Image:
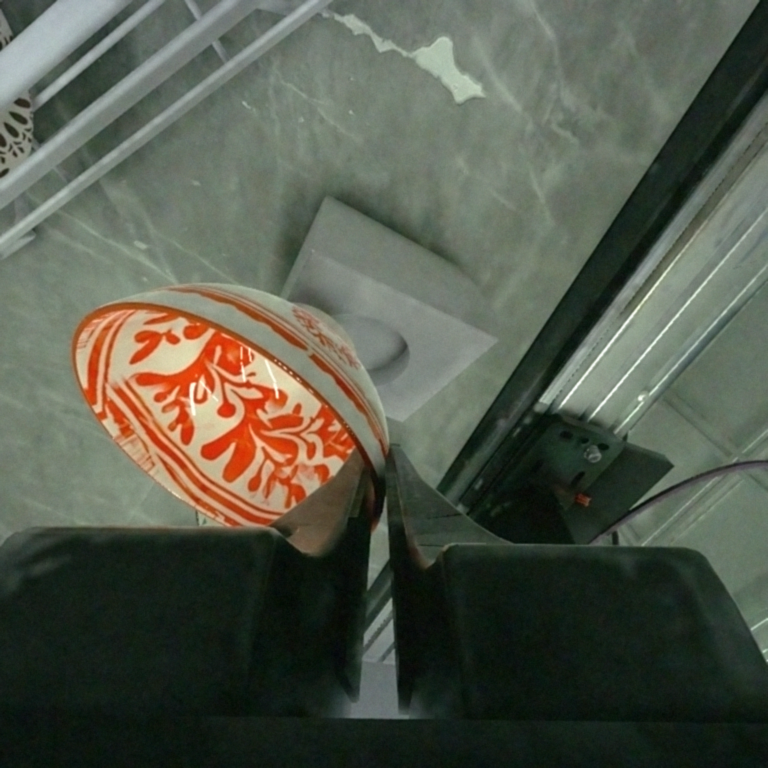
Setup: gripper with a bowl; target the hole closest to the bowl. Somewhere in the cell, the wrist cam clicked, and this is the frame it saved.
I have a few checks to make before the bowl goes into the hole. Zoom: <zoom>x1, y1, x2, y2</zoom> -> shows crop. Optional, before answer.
<zoom>170, 210, 490, 530</zoom>
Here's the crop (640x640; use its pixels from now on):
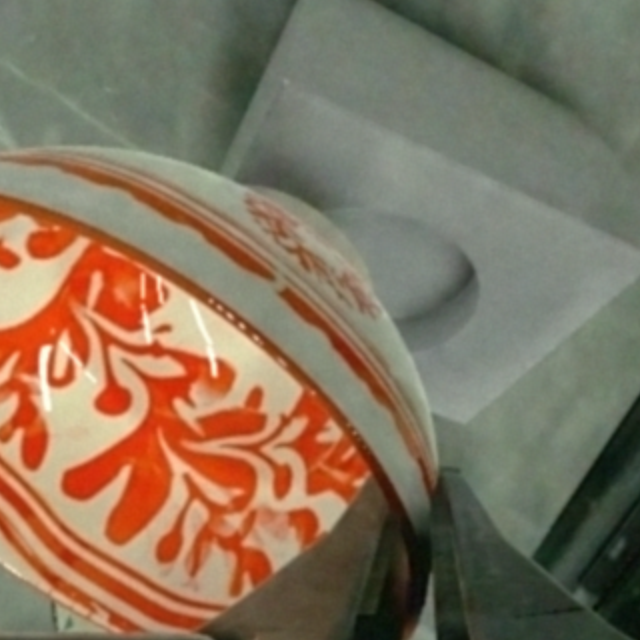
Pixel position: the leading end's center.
(278, 278)
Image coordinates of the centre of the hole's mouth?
(368, 290)
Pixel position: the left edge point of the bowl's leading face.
(184, 239)
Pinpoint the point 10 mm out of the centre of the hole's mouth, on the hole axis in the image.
(364, 322)
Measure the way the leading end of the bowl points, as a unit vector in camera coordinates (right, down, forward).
[0.34, -0.62, 0.71]
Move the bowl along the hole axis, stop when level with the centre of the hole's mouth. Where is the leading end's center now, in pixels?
(284, 250)
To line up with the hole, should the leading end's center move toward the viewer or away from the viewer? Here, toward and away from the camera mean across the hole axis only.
away
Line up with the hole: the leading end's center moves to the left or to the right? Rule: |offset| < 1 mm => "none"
right
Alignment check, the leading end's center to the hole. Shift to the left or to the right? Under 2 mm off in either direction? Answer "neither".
right
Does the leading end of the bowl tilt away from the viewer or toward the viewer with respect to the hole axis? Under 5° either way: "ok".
away
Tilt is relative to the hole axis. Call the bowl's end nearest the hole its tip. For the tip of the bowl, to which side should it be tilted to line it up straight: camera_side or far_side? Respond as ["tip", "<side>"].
["tip", "camera_side"]
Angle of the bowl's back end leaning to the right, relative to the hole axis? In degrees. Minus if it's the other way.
-19
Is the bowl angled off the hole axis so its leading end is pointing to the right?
yes
